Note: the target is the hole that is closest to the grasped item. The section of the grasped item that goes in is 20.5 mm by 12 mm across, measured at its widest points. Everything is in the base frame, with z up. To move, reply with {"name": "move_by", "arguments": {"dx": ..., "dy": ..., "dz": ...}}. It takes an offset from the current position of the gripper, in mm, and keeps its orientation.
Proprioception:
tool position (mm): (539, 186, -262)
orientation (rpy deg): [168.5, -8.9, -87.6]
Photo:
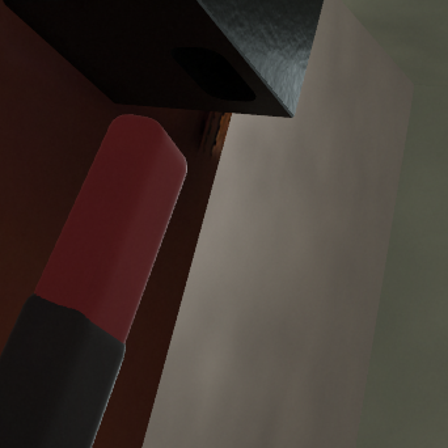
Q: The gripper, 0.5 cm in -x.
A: {"name": "move_by", "arguments": {"dx": -5, "dy": 0, "dz": 0}}
